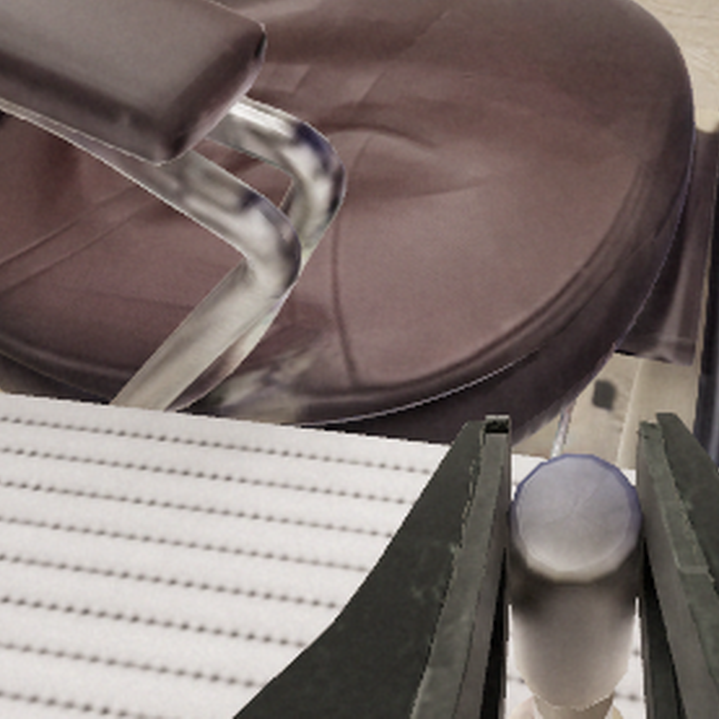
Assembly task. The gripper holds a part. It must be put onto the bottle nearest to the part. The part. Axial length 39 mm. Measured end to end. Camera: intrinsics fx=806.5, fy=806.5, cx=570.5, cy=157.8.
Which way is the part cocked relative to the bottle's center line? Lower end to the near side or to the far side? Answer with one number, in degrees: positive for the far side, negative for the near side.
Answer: 3
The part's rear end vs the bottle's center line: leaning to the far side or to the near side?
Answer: Near side
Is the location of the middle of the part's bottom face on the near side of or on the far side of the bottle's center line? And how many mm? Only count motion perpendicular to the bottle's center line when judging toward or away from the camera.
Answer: 0 mm
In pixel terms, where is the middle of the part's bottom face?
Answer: (572, 643)
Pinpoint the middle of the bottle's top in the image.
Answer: (573, 684)
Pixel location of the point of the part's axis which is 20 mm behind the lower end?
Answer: (573, 583)
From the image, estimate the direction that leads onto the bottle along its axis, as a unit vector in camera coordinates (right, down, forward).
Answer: [0.00, 0.78, 0.62]
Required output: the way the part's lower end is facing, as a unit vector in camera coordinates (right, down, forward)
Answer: [-0.01, 0.75, 0.66]
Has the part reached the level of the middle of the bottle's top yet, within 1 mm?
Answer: No
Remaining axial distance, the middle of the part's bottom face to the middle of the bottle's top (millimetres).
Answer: 14 mm
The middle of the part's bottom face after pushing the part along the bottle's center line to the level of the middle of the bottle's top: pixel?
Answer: (572, 683)
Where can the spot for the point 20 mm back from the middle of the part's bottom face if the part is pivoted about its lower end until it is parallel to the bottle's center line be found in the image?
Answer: (572, 573)
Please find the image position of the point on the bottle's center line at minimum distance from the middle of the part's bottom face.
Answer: (573, 645)
